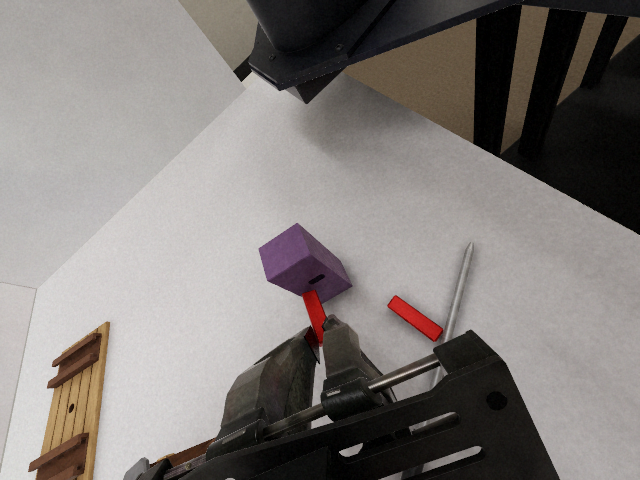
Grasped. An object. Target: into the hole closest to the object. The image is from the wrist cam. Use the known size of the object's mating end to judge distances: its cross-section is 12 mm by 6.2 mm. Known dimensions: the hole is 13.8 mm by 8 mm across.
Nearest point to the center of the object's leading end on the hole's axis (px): (318,282)
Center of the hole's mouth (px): (316,279)
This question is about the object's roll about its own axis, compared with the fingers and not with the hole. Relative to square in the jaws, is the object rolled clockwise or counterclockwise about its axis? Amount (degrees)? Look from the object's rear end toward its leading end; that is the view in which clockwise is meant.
Can't tell exactly from this view: probably between 44.0° clockwise and 13.0° clockwise. A closer look or another angle would help.
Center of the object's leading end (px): (308,291)
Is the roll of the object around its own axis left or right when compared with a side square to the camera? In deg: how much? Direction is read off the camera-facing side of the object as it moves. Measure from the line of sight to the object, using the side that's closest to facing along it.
Can't tell exactly from this view: probably between 18.0° left and 13.0° right. I'd look again from closer, or from another side.
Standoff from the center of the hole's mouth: 3.1 mm
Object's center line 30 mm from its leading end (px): (321,327)
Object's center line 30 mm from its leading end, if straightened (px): (321,327)
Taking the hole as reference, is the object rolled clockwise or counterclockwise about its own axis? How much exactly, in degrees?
Unclear from this view: probably between 36.0° clockwise and 5.0° clockwise. A closer look or another angle would help.
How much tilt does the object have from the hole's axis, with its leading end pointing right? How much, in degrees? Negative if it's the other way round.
0.7
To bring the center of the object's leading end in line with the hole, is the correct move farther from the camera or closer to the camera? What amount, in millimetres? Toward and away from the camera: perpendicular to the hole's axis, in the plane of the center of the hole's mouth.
Closer, 8.3 mm
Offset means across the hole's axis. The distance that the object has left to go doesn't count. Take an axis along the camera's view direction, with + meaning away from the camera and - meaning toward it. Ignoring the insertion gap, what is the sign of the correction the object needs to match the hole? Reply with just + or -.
-
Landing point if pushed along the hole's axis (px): (307,288)
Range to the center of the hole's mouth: 21.0 cm
